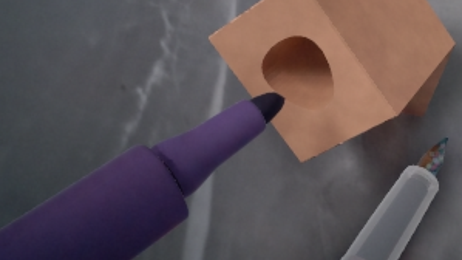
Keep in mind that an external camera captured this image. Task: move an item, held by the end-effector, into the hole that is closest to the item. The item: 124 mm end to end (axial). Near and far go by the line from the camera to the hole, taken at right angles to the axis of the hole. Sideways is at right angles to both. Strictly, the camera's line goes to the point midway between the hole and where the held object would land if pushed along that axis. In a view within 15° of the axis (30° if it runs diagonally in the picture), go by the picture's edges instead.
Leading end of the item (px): (284, 95)
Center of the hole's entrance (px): (299, 73)
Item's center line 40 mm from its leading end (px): (79, 234)
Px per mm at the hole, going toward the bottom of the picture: 4.7
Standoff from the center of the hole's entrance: 11.3 mm
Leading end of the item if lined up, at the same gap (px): (268, 99)
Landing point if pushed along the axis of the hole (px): (314, 70)
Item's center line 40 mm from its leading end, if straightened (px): (125, 231)
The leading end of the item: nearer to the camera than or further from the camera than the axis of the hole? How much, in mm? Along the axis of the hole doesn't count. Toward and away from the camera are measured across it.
Nearer, 3.8 mm
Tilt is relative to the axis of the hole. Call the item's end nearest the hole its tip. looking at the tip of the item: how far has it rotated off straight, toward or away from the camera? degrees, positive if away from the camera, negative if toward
-21°
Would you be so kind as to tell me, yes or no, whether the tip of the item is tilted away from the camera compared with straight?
No
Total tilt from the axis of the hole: 22°
